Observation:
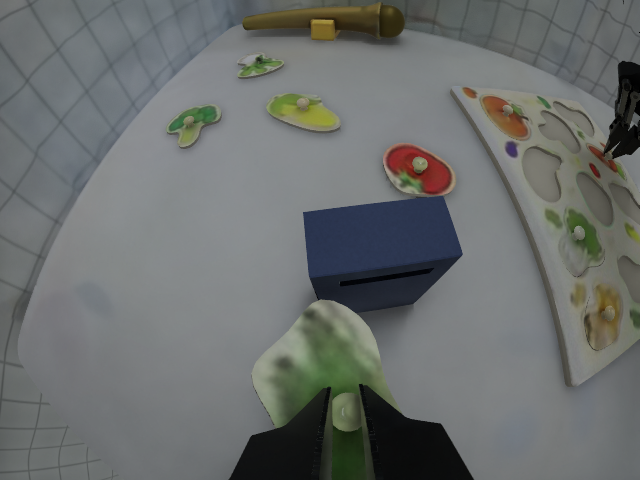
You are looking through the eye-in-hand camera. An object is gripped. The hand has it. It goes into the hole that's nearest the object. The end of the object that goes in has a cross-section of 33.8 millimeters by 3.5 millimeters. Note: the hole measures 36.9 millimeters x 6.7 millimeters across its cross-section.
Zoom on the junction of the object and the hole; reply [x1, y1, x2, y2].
[150, 110, 520, 480]
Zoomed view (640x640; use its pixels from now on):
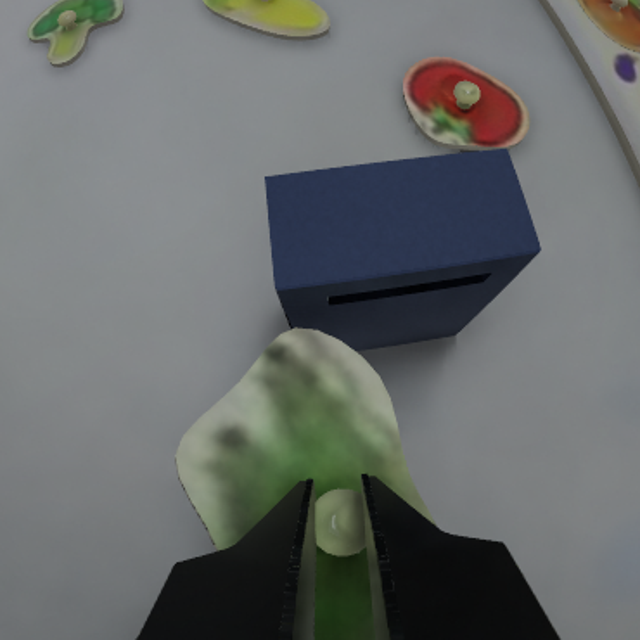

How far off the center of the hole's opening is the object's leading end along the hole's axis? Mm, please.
6.5 mm

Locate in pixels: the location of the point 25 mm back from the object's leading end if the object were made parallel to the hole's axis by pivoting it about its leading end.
(317, 451)

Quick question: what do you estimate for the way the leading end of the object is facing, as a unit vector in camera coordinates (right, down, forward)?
[-0.09, -0.78, 0.62]

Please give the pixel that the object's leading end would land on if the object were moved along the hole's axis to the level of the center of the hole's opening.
(300, 302)

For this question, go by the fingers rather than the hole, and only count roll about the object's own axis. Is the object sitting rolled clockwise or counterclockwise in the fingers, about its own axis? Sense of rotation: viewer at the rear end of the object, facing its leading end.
Clockwise

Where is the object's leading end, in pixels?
(303, 332)

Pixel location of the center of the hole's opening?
(410, 289)

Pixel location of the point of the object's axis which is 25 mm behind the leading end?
(316, 448)

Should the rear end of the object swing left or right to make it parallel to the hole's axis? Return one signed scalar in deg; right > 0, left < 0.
-1

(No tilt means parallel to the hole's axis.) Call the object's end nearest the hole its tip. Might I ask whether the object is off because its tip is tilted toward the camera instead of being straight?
No

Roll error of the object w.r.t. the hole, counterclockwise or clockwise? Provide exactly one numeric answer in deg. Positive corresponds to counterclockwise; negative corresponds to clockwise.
-24

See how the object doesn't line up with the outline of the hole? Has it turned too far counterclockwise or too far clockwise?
clockwise
